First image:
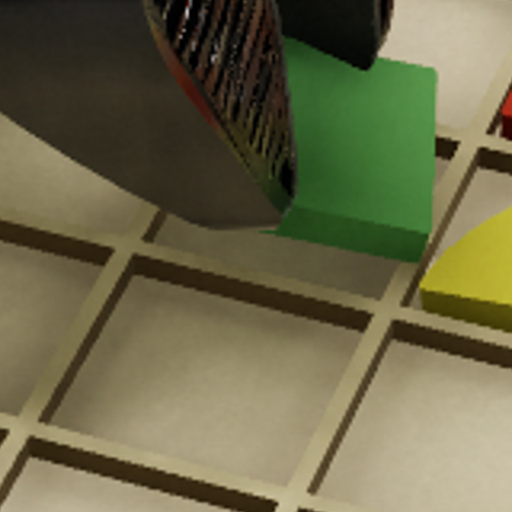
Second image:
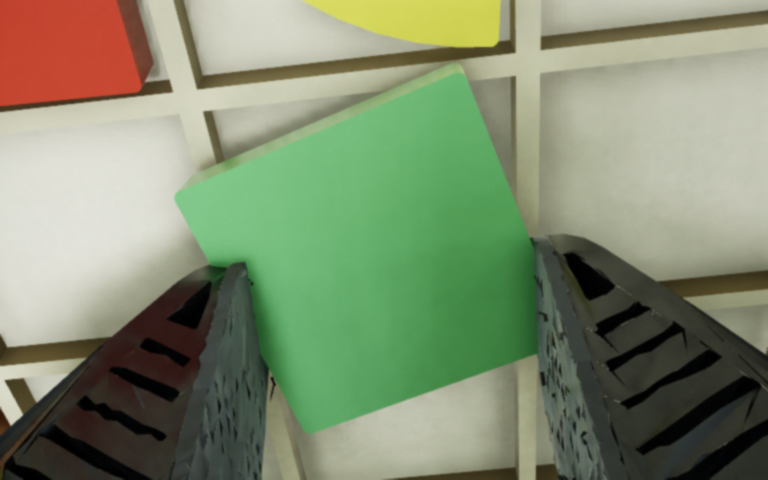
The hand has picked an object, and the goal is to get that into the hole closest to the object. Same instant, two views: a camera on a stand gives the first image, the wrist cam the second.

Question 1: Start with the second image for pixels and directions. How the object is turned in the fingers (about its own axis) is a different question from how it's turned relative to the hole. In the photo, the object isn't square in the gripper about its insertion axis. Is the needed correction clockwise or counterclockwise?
Clockwise
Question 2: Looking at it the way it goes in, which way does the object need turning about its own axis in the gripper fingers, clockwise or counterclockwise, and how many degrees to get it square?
18° clockwise
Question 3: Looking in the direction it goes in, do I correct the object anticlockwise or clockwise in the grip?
clockwise
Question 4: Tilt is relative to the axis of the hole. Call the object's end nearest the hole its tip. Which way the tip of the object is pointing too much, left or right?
It points too much to the right.
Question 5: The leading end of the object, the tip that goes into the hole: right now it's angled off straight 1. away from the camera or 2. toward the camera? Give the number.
1
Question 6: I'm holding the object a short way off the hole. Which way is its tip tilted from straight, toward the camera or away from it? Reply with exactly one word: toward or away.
away
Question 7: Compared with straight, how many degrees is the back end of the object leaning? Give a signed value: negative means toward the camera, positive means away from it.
-13°
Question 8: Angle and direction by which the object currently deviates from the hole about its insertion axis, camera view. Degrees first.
17° counterclockwise
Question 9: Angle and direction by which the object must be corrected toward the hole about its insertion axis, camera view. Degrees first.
17° clockwise
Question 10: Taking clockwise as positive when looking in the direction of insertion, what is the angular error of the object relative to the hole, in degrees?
-17°
